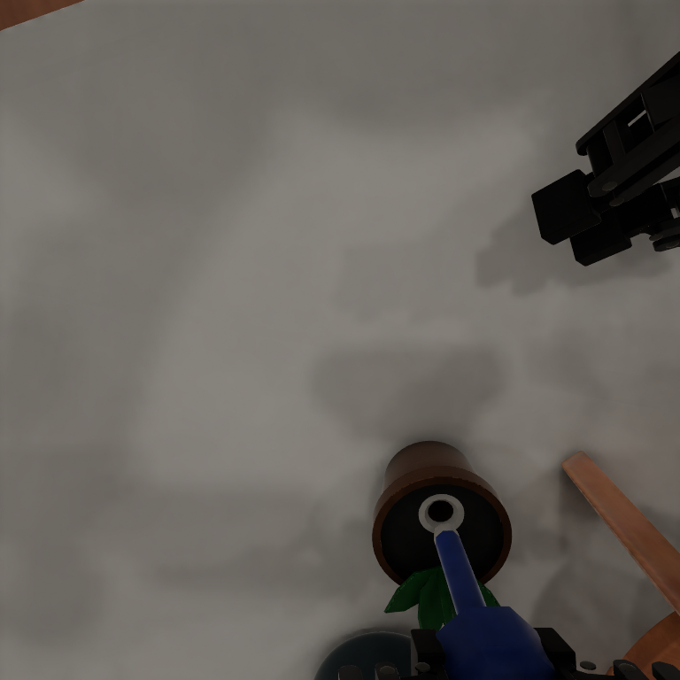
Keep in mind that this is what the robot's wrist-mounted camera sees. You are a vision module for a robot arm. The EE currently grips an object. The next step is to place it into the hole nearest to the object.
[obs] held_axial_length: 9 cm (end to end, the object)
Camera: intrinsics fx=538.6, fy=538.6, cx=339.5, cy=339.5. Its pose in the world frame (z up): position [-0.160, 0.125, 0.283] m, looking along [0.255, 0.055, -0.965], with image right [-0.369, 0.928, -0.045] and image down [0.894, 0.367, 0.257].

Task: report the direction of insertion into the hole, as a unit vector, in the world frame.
[0.00, 0.00, -1.00]
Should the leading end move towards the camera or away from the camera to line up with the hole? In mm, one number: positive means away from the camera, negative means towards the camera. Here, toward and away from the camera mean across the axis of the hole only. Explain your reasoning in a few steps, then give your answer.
Leading end at (444, 531), hole at (441, 514)
Gap along the axis ≈ 24.2 mm
Pushed straight in, it lands at (437, 501)
Its miss has a component of 13.4 px towards the camera
Scale that way ≈ 1.84 px/mm
Offset = 13.4 / 1.84 = 7.3 mm
So: +7.3
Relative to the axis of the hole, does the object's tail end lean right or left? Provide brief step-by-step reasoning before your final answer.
Leading end at (444, 531)
50 mm back along its center line: (472, 613)
If it were straight, that would be at (464, 618)
The difference has a component of 8.9 px right
At about 2.9 px/mm, that's 8.9 / 2.9 = 3.1 mm
Its tail end leans asin(3.1 / 50) = 4° that way, so its leading end points left
So: Right
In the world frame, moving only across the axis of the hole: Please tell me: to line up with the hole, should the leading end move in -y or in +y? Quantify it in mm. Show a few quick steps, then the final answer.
Move right ≈ 0.6 mm, along [-0.59, 0.81, 0.00]
Move away from the camera ≈ 7.3 mm, along [0.81, 0.59, 0.00]
y: 0.6 × 0.81 + 7.3 × 0.59 = 4.8 mm
So: +y, 4.8 mm
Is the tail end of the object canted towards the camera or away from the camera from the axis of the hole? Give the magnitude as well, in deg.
Towards, 1 degree
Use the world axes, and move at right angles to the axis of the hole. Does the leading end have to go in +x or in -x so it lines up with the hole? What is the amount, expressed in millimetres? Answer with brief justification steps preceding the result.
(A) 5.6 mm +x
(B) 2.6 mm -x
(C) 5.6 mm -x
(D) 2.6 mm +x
Move right ≈ 0.6 mm, along [-0.59, 0.81, 0.00]
Move away from the camera ≈ 7.3 mm, along [0.81, 0.59, 0.00]
x: 0.6 × -0.59 + 7.3 × 0.81 = 5.6 mm
So: A
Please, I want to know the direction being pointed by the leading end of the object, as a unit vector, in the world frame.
[0.05, -0.04, -1.00]
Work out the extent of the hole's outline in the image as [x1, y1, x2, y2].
[425, 500, 456, 527]
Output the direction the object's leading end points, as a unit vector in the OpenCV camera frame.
[-0.01, -0.22, 0.97]
